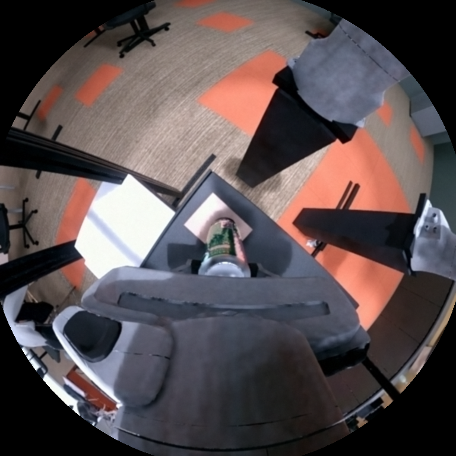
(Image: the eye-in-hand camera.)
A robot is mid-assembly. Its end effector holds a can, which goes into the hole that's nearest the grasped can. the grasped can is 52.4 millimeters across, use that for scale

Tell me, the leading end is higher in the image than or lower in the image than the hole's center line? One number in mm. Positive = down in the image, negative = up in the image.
0.3
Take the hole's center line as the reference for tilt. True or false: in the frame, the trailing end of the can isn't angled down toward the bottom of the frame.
False
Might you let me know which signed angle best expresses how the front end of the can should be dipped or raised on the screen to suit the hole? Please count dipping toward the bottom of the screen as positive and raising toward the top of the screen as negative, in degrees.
+11°
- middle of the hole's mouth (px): (224, 231)
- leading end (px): (224, 234)
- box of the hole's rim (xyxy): [209, 217, 238, 245]
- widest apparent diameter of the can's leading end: 31 px
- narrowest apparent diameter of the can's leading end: 29 px
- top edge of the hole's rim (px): (224, 217)
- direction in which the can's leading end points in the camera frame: [-0.02, -0.30, 0.95]
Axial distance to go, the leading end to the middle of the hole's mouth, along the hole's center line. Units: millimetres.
Hard to tell from nearly end-on: probably 9 to 40 mm. A side view would help.
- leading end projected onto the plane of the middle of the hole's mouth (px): (223, 231)
